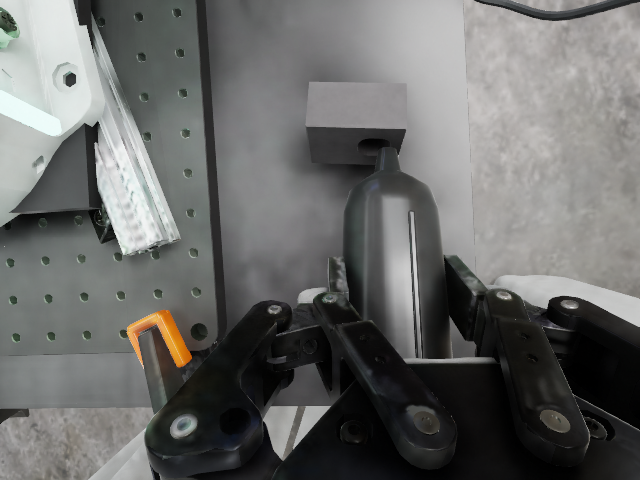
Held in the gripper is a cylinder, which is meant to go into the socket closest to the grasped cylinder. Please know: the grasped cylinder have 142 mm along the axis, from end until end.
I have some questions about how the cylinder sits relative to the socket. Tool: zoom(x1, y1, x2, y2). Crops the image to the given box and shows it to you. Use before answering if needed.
zoom(290, 90, 480, 280)
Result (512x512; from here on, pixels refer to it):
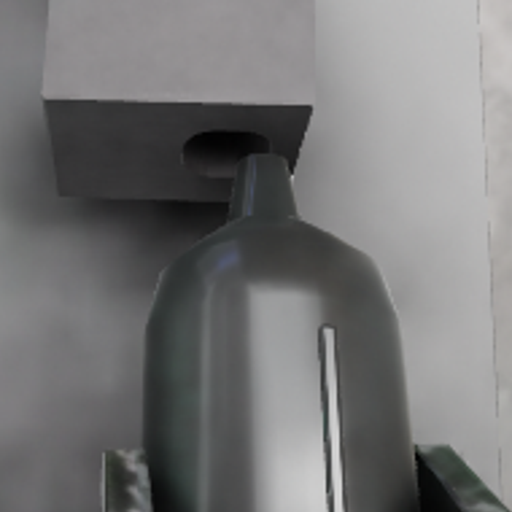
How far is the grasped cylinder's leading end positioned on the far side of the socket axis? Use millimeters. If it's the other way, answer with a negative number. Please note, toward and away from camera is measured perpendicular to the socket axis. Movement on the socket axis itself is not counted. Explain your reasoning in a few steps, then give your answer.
Leading end at (261, 166), socket at (226, 154)
Gap along the axis ≈ 4.0 mm
Pushed straight in, it lands at (261, 148)
Its miss has a component of 5.6 px closer to the camera
Scale that way ≈ 2.78 px/mm
Offset = 5.6 / 2.78 = 2.0 mm
So: -2.0
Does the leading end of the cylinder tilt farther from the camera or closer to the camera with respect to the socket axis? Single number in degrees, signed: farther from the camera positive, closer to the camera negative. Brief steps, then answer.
If it were straight, the cylinder would be seen about 59° from end-on
It's seen about 59° from end-on
Its tail end leans 59 - 59 = 0°
So: 0
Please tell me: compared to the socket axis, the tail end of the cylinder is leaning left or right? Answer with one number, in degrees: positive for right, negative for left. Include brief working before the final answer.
Leading end at (261, 166)
50 mm back along its center line: (269, 413)
If it were straight, that would be at (259, 412)
The difference has a component of 9.9 px right
At about 5.7 px/mm, that's 9.9 / 5.7 = 1.7 mm
Its tail end leans asin(1.7 / 50) = 2° that way, so its leading end points left
So: 2
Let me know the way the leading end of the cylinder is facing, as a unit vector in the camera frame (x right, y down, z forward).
[0.03, -0.96, 0.29]
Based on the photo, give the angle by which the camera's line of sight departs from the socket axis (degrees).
58°
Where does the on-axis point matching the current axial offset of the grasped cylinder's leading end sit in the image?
(226, 172)
